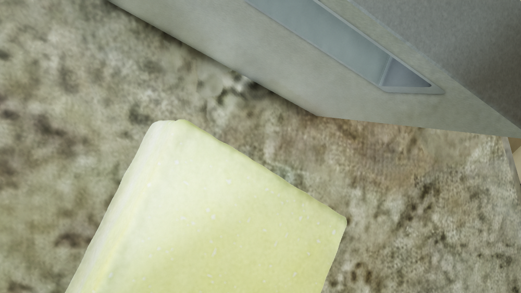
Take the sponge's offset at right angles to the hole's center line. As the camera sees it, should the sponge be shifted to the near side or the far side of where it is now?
the near side

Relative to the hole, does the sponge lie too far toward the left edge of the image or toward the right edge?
It lies too far toward the left edge.

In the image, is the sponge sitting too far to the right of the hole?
No

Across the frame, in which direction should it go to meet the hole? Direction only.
right

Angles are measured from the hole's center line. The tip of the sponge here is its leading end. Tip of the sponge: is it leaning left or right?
Right.

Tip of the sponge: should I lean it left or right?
Left.

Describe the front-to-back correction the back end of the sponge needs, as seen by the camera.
Leaning away from the camera
